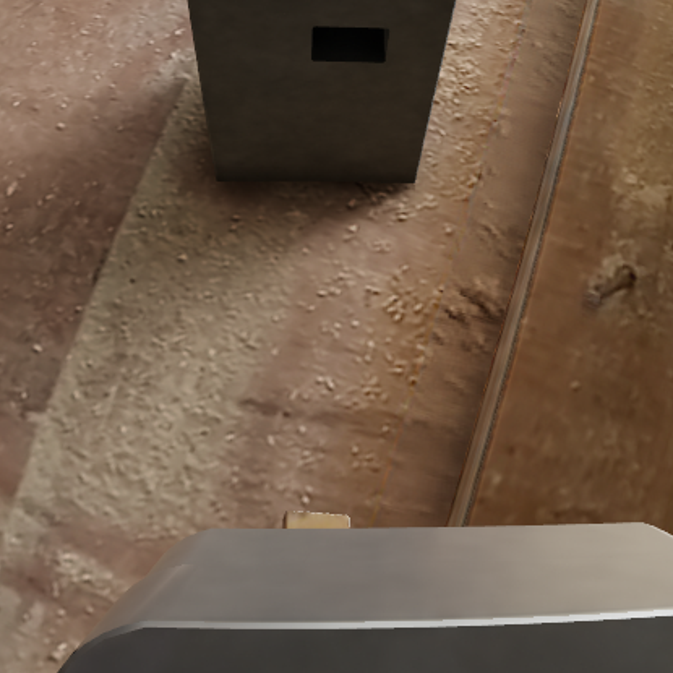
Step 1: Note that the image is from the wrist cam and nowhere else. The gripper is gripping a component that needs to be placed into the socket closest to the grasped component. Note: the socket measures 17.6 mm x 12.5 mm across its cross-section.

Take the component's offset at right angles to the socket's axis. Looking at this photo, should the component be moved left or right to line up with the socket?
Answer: It should be moved right.
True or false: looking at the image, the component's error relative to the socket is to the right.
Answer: False
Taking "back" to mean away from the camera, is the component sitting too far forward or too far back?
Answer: too far back
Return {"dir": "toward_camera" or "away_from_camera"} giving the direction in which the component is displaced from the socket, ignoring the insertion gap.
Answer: {"dir": "away_from_camera"}
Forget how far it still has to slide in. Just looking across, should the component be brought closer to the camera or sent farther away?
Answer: closer
